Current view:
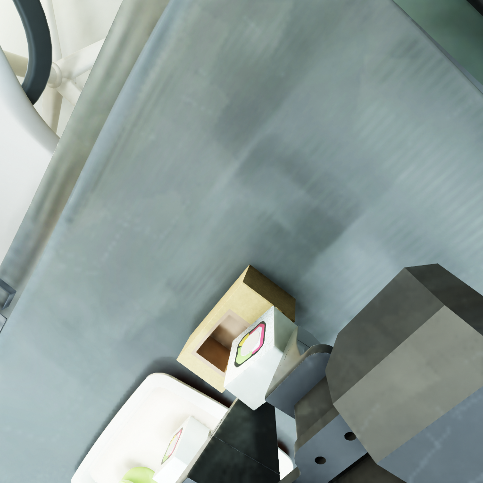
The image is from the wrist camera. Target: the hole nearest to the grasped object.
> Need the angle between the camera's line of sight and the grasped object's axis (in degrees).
36°

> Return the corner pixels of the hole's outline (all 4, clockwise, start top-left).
[228, 313], [259, 337], [224, 373], [195, 351]

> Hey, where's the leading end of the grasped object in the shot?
[264, 334]

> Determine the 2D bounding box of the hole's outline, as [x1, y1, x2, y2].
[195, 313, 259, 373]

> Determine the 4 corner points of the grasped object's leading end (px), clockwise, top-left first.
[232, 341], [273, 304], [298, 326], [256, 361]

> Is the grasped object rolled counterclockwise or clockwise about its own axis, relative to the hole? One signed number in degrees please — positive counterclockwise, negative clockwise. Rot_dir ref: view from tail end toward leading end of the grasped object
-6

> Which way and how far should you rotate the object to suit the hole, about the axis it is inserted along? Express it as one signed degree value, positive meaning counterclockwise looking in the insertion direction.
+6°

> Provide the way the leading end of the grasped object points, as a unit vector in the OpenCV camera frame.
[0.10, -0.32, 0.94]

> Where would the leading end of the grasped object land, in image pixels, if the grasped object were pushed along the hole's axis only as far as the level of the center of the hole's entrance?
[265, 330]

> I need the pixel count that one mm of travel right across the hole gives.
1.5

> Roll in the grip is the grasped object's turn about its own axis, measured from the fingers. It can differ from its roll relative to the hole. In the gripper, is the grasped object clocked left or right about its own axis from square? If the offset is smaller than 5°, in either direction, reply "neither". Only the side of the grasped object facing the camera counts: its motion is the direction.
right

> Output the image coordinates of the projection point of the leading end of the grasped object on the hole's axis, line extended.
[225, 348]

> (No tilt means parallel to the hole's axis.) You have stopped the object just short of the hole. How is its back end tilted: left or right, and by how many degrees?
Right, 5°

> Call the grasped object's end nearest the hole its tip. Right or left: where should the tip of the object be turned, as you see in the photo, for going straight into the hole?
right

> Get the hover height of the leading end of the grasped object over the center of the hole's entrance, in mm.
3.5 mm

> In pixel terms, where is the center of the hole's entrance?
[226, 344]

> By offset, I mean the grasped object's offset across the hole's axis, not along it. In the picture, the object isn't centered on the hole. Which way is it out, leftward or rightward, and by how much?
Rightward, 22.1 mm

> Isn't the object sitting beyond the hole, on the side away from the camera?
No

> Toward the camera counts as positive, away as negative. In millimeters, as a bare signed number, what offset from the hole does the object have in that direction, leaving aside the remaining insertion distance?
19.9
